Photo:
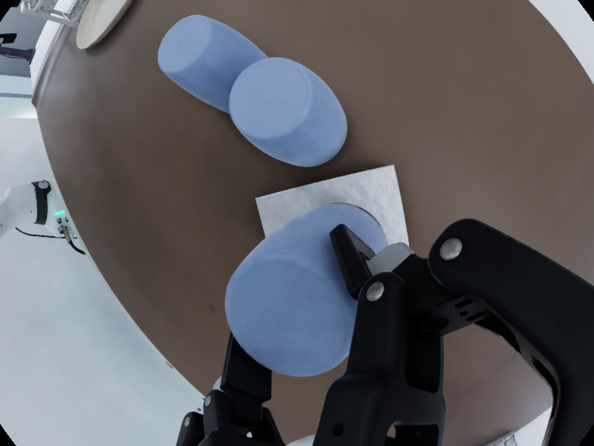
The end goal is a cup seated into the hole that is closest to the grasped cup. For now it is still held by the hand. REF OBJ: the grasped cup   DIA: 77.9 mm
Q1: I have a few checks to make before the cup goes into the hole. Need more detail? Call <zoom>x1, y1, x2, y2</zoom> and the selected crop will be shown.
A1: <zoom>230, 120, 540, 430</zoom>
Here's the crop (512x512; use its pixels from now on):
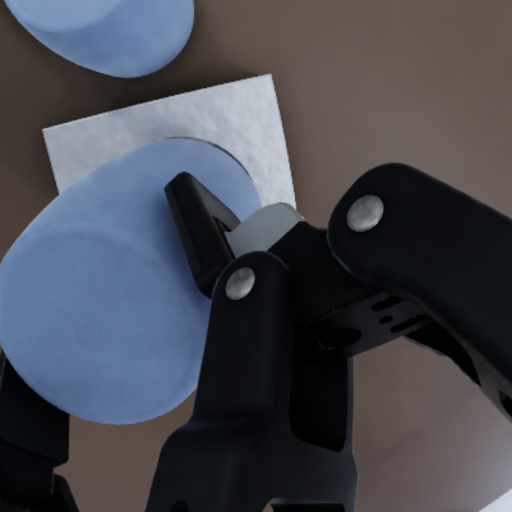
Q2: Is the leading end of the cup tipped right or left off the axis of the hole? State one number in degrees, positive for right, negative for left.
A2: 6.1
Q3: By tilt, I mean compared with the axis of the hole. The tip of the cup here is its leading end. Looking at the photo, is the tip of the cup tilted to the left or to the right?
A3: To the right.
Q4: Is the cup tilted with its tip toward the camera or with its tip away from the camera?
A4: It's tilted 2.4° with its tip away from the camera.
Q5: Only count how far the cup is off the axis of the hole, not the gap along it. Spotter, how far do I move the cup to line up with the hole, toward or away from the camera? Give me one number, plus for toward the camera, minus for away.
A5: -3.8 mm
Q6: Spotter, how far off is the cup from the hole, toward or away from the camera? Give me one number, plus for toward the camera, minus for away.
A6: +3.8 mm
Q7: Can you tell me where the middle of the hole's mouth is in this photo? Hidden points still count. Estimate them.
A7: [182, 214]
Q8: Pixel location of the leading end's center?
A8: [178, 224]
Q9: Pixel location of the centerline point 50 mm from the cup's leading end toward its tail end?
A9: [150, 259]
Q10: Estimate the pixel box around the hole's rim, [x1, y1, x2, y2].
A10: [106, 136, 258, 283]
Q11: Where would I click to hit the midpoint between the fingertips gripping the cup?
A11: [110, 273]
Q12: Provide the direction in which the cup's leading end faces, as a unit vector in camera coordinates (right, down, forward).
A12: [0.34, -0.11, 0.93]
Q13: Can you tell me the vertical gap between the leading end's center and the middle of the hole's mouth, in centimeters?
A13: 2.83 cm
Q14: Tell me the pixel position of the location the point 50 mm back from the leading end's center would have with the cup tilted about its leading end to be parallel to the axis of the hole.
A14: [163, 270]
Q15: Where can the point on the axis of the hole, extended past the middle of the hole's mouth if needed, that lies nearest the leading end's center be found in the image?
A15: [176, 232]
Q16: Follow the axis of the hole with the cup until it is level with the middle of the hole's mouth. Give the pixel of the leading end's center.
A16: [183, 207]
